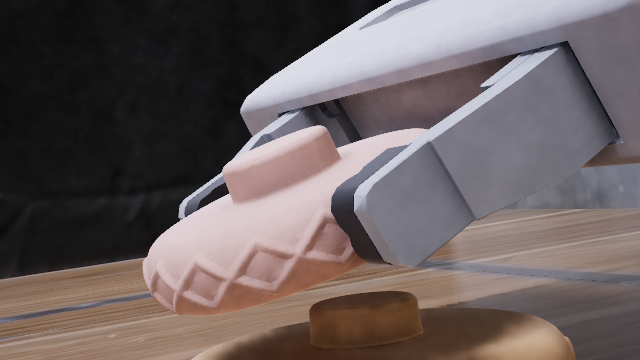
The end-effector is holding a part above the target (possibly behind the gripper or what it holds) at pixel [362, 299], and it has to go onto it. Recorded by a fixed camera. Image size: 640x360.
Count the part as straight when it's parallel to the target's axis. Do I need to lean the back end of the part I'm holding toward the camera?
No.

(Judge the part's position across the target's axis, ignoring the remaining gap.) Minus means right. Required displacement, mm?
-9.2 mm

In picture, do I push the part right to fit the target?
Yes

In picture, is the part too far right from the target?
No

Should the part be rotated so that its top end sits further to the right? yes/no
yes

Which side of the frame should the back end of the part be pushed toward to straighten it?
Right

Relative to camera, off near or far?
Near

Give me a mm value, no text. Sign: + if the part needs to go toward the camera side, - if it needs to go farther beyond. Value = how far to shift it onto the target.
-7.1
